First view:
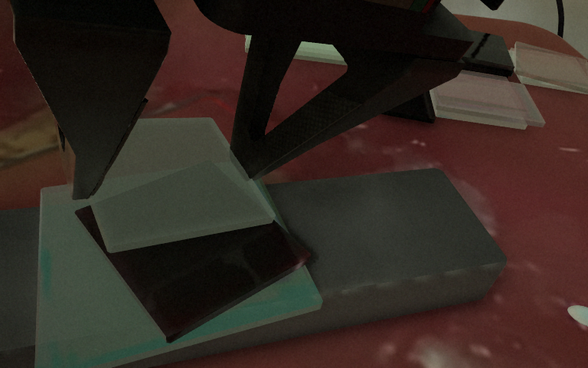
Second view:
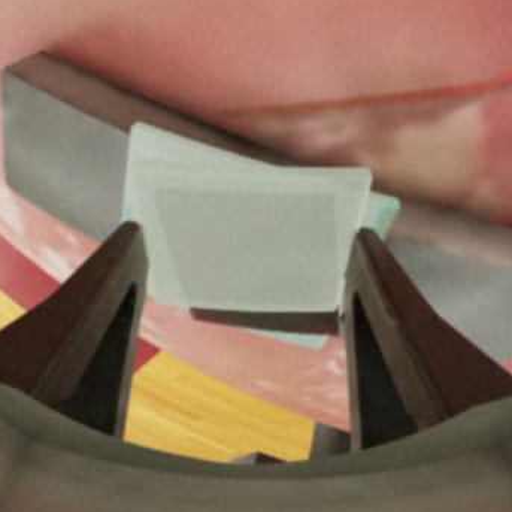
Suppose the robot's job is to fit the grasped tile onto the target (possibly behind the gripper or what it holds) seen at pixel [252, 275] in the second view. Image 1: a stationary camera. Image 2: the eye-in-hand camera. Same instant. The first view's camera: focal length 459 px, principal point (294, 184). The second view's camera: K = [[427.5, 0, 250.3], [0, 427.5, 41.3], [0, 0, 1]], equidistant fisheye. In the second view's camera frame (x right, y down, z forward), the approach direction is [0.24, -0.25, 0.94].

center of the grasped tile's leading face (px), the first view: (169, 175)
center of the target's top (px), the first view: (193, 233)
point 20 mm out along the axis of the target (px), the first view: (192, 184)
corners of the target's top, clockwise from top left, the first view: (73, 211), (209, 158), (312, 254), (168, 345)
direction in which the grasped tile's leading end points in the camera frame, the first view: [-0.36, 0.72, 0.59]
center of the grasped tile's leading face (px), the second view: (247, 246)
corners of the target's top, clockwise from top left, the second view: (152, 192), (336, 198), (340, 336), (192, 322)
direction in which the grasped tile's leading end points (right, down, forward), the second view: [0.03, -0.36, 0.93]
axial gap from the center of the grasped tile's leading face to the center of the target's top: 8 mm
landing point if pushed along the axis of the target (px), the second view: (254, 226)
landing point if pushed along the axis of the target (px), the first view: (170, 194)

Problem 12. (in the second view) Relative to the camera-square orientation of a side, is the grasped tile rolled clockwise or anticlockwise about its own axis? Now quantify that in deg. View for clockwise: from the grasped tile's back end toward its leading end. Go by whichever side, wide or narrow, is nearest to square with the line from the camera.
anticlockwise, 1°

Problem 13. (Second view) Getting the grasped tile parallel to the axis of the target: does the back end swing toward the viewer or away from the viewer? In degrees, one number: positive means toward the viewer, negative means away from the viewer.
3

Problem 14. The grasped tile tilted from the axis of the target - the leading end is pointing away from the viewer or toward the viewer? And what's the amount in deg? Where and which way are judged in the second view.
toward, 3°

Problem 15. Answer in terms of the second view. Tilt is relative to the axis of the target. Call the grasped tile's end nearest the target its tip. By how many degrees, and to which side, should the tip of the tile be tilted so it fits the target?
13° to the right

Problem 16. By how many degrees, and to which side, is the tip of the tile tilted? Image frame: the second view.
13° to the left

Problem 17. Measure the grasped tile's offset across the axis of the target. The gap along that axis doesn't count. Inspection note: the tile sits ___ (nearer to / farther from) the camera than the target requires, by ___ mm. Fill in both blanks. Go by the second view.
Nearer to, 19 mm

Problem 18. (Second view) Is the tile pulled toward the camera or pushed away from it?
pulled

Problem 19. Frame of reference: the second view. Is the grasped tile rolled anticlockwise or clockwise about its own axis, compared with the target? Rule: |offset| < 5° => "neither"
clockwise

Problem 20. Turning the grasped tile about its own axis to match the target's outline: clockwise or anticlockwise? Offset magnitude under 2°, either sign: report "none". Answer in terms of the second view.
anticlockwise
